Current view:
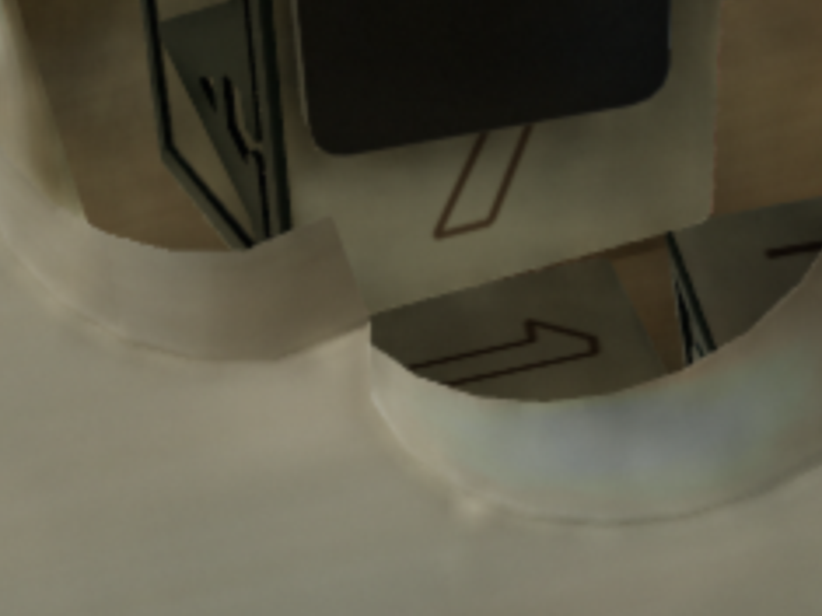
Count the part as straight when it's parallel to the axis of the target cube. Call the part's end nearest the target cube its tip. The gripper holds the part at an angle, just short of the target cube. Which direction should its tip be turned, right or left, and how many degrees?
Right, 8 degrees
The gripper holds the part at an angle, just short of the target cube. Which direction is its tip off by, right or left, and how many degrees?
Left, 8 degrees
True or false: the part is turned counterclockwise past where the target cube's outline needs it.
True
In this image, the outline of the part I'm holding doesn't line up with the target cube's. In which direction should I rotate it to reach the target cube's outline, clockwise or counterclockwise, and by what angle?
Clockwise, 16°.
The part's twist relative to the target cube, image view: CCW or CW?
CCW
